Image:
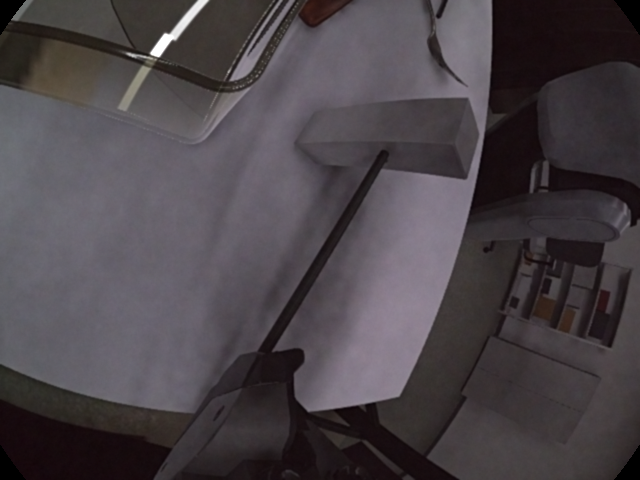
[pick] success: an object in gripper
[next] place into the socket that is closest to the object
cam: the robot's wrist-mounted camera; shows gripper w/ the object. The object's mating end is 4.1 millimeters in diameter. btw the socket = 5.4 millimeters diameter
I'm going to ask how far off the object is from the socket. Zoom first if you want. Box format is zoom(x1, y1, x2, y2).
zoom(320, 110, 420, 210)
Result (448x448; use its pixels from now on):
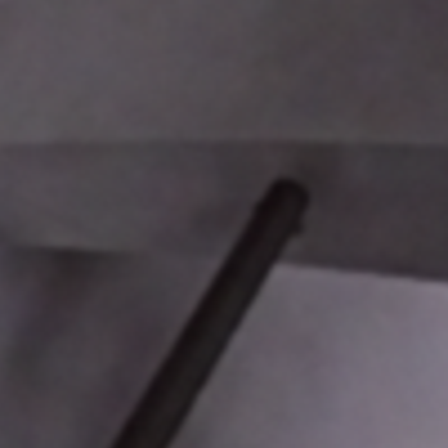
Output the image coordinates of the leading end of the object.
[295, 185]
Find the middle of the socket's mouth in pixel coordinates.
[278, 218]
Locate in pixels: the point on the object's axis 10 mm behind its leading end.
[244, 270]
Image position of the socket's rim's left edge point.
[252, 205]
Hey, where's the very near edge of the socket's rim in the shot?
[284, 206]
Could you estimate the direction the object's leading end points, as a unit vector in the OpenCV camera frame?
[0.52, -0.85, 0.11]
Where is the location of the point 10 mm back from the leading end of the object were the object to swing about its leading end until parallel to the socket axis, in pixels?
[251, 273]
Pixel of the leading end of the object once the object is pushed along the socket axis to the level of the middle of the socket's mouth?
[296, 182]
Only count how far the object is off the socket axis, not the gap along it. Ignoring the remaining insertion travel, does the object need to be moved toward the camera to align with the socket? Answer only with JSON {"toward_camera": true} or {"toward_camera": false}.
{"toward_camera": false}
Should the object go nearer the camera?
No
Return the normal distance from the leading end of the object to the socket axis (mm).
7.7
